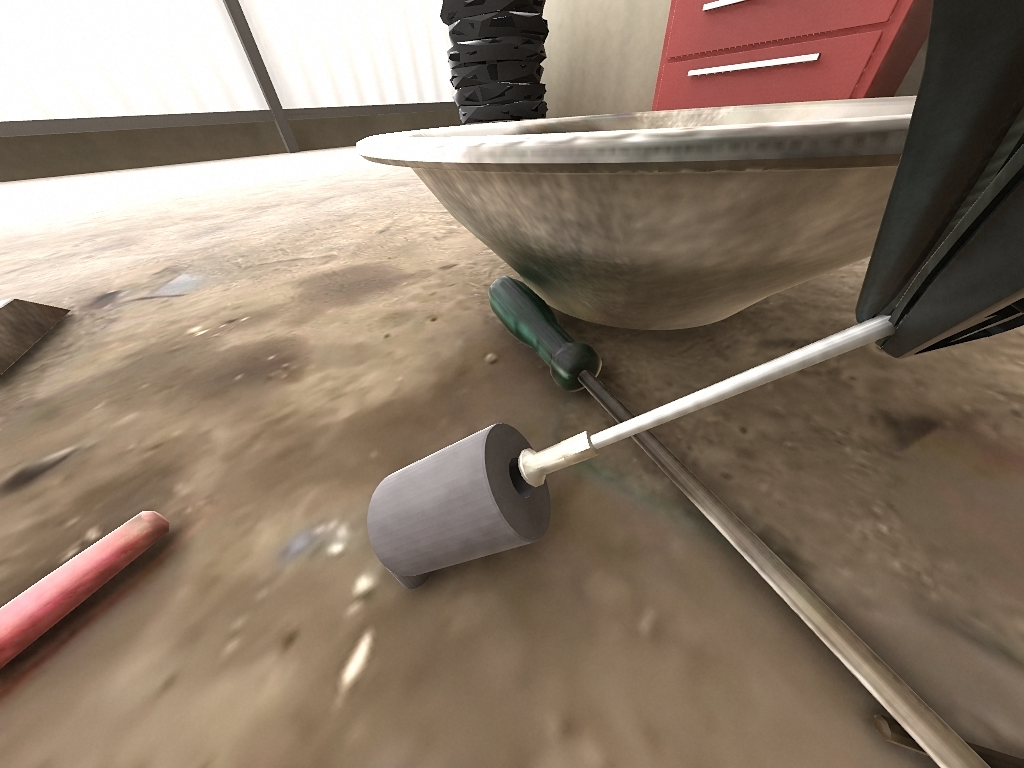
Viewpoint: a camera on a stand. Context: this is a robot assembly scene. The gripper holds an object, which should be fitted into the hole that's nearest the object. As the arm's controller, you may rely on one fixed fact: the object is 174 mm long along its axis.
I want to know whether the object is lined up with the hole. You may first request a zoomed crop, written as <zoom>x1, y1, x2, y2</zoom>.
<zoom>450, 400, 640, 590</zoom>
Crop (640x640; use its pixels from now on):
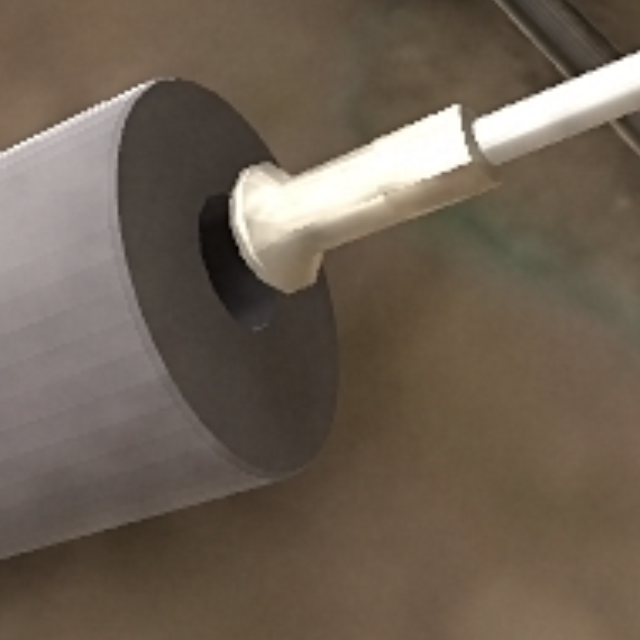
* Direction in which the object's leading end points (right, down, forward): [-0.76, 0.45, 0.47]
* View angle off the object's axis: 57°
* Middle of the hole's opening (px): (238, 259)
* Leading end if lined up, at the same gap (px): (284, 242)

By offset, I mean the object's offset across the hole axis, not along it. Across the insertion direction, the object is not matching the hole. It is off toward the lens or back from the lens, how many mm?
Toward the lens, 4 mm.

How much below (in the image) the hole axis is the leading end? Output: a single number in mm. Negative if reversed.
-1
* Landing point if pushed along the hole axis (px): (209, 253)
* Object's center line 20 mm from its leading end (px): (506, 133)

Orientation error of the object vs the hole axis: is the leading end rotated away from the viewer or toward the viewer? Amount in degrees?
Away, 6°

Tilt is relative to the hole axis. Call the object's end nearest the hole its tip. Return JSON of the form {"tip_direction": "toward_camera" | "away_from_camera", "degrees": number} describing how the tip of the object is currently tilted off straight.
{"tip_direction": "away_from_camera", "degrees": 6}
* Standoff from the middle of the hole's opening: 4 mm
